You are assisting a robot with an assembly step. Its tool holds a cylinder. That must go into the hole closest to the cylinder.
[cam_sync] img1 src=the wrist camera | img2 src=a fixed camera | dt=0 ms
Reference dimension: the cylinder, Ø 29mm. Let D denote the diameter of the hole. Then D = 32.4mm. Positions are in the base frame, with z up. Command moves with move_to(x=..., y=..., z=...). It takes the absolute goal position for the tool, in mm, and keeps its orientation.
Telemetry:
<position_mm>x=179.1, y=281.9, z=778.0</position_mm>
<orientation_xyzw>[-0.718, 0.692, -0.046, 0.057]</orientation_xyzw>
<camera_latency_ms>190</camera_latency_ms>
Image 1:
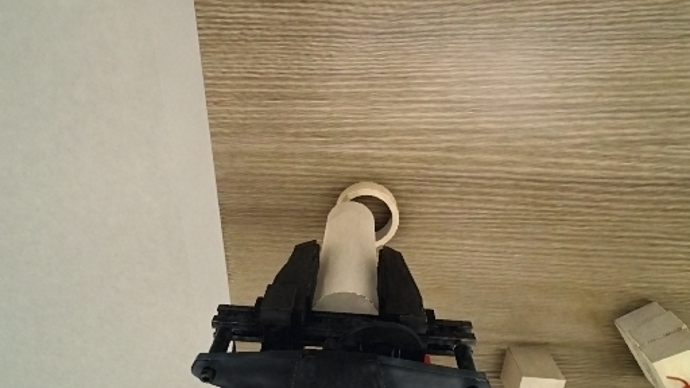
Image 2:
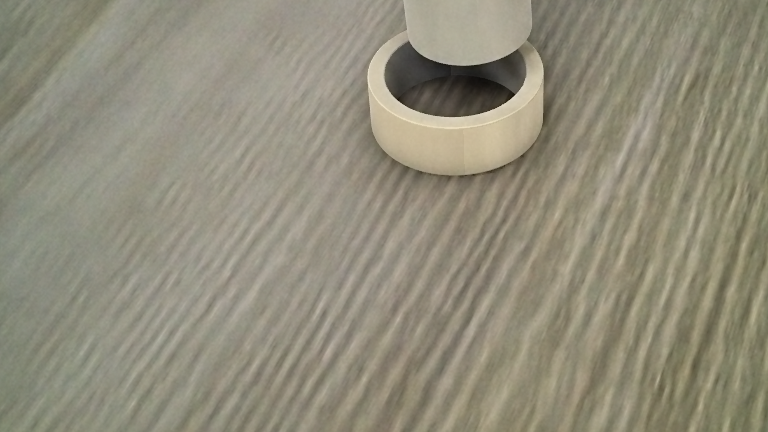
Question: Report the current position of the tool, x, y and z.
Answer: x=179.1, y=281.9, z=778.0
